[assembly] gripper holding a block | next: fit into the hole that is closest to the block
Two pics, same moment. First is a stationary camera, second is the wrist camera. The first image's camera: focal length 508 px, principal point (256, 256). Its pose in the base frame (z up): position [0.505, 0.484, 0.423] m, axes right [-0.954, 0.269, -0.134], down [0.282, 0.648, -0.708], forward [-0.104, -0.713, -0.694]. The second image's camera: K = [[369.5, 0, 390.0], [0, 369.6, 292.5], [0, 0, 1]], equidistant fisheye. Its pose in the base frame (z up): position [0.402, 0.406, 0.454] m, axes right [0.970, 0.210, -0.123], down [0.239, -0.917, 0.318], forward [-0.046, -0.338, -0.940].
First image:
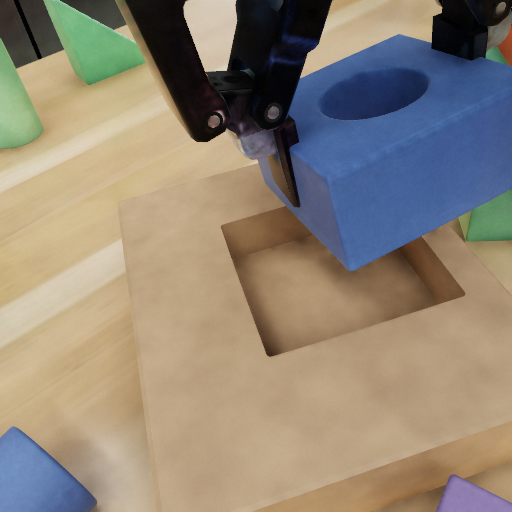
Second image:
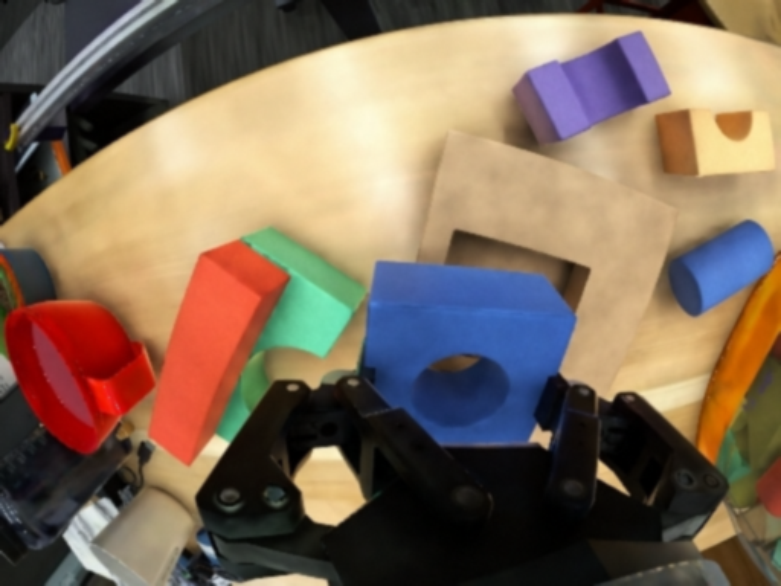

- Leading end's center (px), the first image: (383, 181)
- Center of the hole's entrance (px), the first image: (330, 256)
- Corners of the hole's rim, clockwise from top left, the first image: (219, 224), (376, 180), (469, 294), (267, 359)
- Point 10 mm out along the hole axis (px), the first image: (329, 238)
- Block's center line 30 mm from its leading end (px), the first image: (373, 112)
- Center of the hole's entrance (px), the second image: (504, 317)
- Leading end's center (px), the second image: (450, 340)
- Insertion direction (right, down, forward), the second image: [0.12, -0.32, 0.94]
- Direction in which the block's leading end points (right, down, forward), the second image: [0.02, -0.45, 0.89]
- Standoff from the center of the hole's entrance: 2.25 cm
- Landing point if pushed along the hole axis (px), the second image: (449, 321)
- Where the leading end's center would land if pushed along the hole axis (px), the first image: (381, 223)
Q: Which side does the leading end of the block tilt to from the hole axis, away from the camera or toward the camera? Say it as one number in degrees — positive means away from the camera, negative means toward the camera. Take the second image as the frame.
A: -10
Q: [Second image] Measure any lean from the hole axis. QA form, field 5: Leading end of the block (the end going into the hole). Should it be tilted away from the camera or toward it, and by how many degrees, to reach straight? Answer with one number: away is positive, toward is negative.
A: 10°
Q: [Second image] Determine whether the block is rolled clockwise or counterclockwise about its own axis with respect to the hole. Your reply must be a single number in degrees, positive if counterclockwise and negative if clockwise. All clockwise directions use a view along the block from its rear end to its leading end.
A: 8
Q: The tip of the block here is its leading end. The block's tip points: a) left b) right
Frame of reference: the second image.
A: a
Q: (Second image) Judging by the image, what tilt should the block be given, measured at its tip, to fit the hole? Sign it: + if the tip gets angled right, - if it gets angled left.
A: 3°
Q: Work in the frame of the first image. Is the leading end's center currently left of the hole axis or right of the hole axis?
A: Right
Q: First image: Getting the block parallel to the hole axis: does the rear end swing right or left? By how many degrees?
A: Right, 9 degrees
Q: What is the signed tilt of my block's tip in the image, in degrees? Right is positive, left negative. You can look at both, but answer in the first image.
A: 9°
